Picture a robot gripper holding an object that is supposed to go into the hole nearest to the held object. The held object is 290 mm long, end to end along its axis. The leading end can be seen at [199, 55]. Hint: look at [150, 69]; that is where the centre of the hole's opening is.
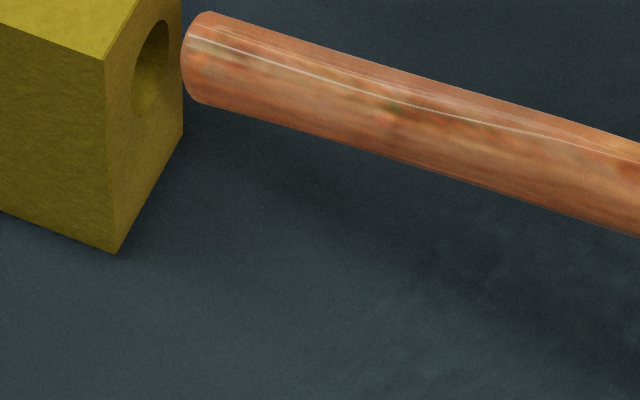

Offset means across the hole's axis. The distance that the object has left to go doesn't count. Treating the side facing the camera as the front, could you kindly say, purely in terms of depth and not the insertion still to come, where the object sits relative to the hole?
In front of it

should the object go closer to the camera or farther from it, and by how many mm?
farther from the camera, 4.1 mm

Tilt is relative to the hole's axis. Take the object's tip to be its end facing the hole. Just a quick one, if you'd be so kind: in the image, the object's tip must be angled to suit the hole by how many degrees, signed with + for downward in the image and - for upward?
-3°

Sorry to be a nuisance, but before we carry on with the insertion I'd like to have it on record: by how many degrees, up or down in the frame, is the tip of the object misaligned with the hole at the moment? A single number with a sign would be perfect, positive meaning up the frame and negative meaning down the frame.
-3°

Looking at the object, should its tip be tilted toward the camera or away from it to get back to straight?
toward

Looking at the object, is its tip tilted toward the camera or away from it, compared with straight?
away
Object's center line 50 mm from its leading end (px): [361, 104]
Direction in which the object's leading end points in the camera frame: [-0.88, -0.28, 0.38]
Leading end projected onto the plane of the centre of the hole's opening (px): [156, 40]
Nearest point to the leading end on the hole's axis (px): [192, 85]
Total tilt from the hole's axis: 13°
